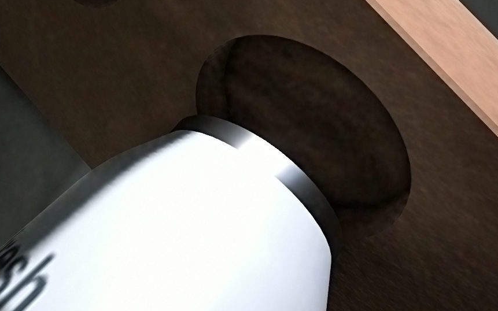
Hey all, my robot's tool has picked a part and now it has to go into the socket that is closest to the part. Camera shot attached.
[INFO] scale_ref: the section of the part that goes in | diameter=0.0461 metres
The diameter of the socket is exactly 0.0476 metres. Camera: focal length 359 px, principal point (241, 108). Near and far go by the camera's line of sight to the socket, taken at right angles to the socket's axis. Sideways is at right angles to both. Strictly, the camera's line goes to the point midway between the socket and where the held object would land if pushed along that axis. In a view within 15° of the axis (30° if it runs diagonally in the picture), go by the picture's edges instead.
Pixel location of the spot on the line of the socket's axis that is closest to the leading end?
(266, 167)
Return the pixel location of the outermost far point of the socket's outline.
(244, 192)
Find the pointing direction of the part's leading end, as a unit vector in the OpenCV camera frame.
[0.58, -0.61, 0.54]
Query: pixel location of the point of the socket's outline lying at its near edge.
(351, 71)
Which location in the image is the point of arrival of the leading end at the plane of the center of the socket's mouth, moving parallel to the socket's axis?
(266, 173)
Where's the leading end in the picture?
(249, 193)
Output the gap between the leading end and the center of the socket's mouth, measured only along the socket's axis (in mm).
7
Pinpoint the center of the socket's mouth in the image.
(284, 147)
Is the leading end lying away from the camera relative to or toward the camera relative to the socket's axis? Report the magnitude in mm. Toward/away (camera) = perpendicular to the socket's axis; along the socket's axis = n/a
11 mm away
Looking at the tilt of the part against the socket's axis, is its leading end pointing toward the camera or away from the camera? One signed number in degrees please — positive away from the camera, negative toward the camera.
-7
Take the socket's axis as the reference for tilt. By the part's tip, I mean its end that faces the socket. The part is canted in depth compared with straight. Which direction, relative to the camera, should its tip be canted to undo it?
Away from the camera
